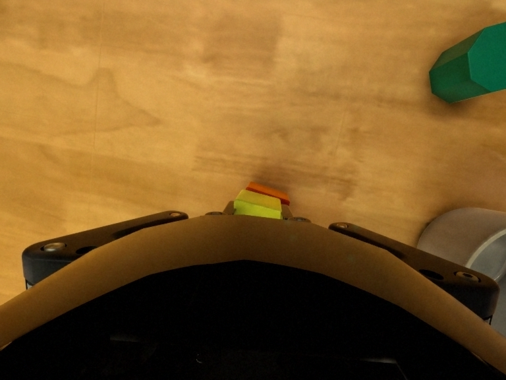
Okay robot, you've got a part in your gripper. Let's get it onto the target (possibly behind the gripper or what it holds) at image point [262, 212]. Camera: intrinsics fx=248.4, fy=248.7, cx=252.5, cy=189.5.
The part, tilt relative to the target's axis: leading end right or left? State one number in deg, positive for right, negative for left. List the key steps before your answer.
Leading end at (259, 213)
10 mm back along its center line: (259, 217)
If it were straight, that would be at (258, 217)
The difference has a component of 0.2 px right
At about 1.5 px/mm, that's 0.2 / 1.5 = 0.1 mm
Its tail end leans asin(0.1 / 10) = 1° that way, so its leading end points left
Answer: -1
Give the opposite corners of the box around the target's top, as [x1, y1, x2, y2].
[234, 186, 290, 238]
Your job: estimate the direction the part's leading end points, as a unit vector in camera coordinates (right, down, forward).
[0.07, -0.17, 0.98]
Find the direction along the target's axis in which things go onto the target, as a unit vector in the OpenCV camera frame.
[0.08, -0.16, 0.98]
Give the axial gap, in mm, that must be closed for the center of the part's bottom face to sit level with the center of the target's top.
Unclear from nearly end-on: probably 0 to 8 mm. A side view would settle it.
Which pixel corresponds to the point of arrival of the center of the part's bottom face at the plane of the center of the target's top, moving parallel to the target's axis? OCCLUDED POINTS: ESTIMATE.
(259, 212)
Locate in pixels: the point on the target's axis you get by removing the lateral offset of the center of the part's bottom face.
(261, 212)
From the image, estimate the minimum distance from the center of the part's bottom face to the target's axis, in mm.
1.7 mm
